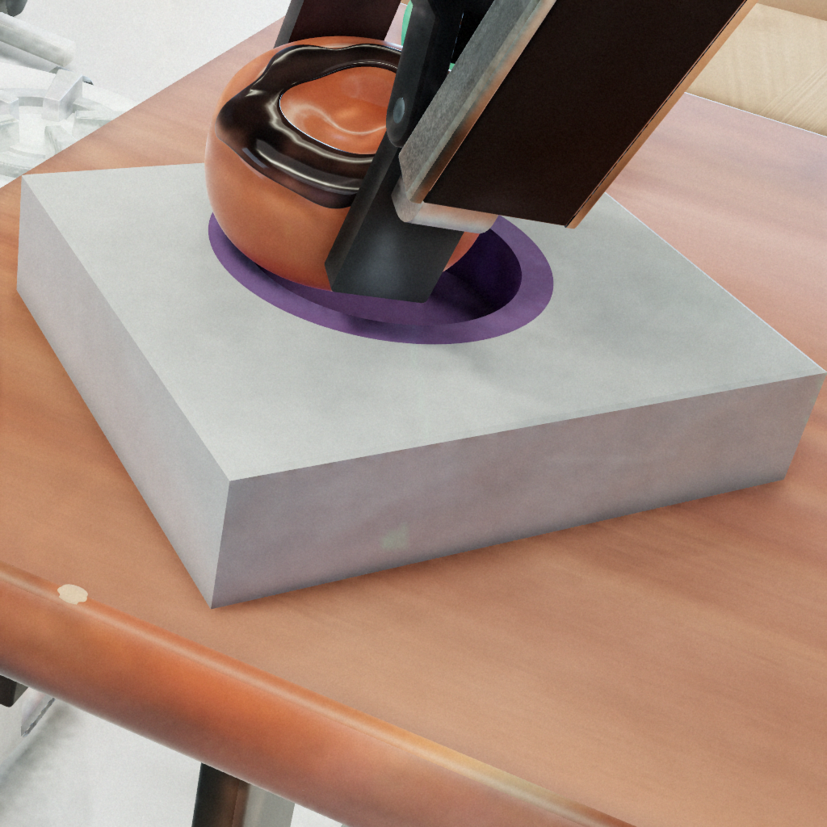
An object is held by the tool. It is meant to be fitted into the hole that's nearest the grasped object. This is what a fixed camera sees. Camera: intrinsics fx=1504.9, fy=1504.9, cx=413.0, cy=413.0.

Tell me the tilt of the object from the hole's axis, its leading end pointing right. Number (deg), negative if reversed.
3
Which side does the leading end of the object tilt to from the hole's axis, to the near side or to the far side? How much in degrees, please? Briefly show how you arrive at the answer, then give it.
If it were straight, the object would be seen about 64° from end-on
It's seen about 49° from end-on
Its back end leans 64 - 49 = 15° to the near side, so its leading end points to the far side
Answer: 15° to the far side
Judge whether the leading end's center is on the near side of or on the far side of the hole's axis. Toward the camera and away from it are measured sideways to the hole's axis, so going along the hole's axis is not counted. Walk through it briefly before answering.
Leading end at (346, 203), hole at (383, 249)
Gap along the axis ≈ 8.4 mm
Pushed straight in, it lands at (340, 237)
Its miss has a component of 3.3 px to the far side
Scale that way ≈ 2.13 px/mm
Offset = 3.3 / 2.13 = 1.5 mm
Answer: far side
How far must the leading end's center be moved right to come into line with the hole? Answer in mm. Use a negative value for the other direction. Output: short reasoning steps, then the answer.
Leading end at (346, 203), hole at (383, 249)
Gap along the axis ≈ 8.4 mm
Pushed straight in, it lands at (340, 237)
Its miss has a component of 43.8 px left
Scale that way ≈ 4.59 px/mm
Offset = 43.8 / 4.59 = 9.5 mm
Answer: 9.5
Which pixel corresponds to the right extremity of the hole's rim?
(522, 276)
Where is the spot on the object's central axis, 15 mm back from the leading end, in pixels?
(352, 148)
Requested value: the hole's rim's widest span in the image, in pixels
284
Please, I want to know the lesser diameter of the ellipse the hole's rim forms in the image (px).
132
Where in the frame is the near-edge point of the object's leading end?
(329, 295)
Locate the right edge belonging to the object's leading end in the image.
(479, 224)
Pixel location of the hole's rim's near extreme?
(371, 320)
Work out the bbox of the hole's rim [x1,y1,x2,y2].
[241, 183, 521, 325]
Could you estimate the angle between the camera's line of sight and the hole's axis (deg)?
62
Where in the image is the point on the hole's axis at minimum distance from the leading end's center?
(389, 214)
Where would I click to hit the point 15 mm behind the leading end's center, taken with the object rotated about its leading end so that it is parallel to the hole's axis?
(358, 139)
